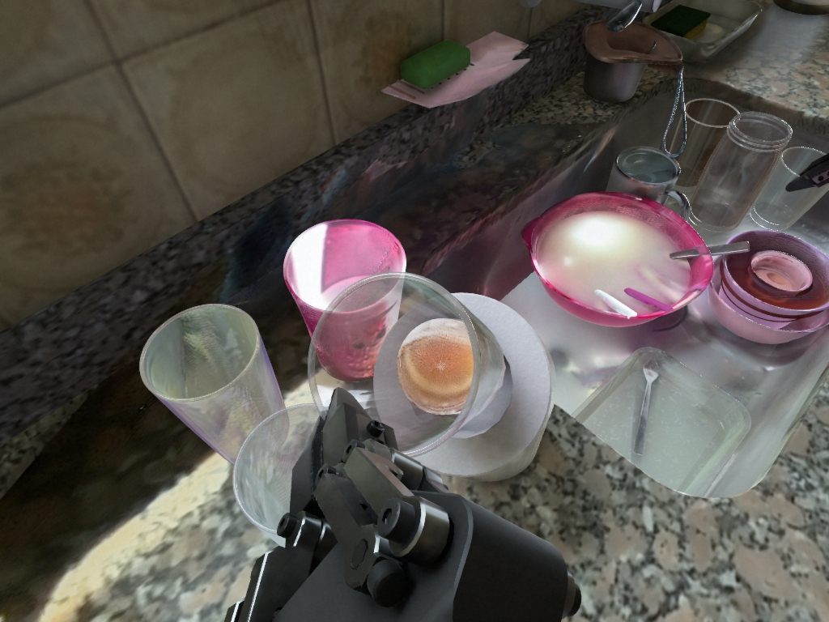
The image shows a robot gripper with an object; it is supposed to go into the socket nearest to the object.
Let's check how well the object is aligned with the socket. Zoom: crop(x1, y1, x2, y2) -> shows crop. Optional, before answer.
crop(350, 270, 570, 490)
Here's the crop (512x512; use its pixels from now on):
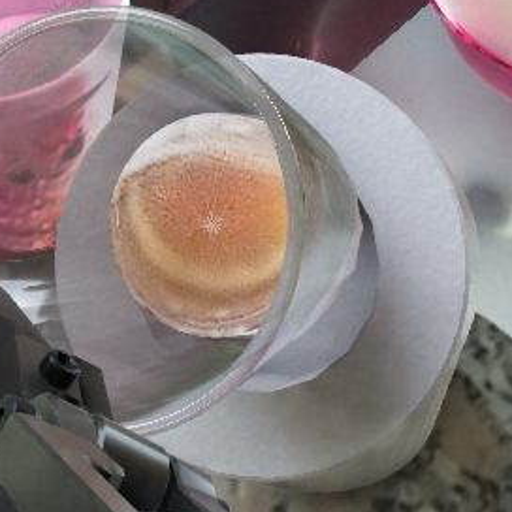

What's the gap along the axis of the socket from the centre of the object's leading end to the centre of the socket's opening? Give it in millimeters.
Unclear when looking along the axis: about 0 to 17 mm. A look from the side would help.
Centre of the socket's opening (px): (250, 262)
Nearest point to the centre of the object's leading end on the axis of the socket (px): (238, 262)
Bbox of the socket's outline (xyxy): [131, 137, 377, 391]

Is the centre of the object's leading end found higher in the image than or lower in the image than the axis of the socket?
Higher

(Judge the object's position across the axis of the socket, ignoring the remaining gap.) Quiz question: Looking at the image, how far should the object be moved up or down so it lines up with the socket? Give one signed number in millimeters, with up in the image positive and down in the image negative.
-8.2 mm
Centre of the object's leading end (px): (251, 225)

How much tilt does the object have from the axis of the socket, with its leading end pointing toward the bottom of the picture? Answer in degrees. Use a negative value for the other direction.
-1
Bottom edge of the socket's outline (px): (252, 392)
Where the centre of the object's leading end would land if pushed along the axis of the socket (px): (263, 226)

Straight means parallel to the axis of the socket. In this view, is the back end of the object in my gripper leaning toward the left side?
Yes

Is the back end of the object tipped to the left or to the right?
left
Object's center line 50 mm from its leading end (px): (179, 222)
